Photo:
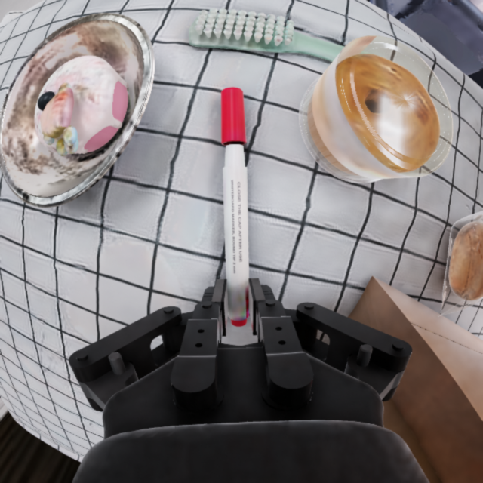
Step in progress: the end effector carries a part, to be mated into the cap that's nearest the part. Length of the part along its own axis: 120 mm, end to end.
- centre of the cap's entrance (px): (233, 143)
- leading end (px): (234, 145)
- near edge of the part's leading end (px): (234, 143)
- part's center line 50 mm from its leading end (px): (236, 224)
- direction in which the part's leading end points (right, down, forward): [-0.02, -0.98, -0.18]
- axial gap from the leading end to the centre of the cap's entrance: 0.0019 m
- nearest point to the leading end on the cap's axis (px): (234, 146)

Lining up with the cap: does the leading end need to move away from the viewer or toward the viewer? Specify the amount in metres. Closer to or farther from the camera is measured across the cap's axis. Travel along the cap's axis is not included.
Hard to tell from this view: probably between 0.0030 m toward and 0.0100 m away. A closer look or another angle would help.

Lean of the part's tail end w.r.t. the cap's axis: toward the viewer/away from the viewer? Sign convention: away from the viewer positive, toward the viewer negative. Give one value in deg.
-1

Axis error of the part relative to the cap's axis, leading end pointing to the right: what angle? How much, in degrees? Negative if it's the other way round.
1
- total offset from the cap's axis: 0.0016 m
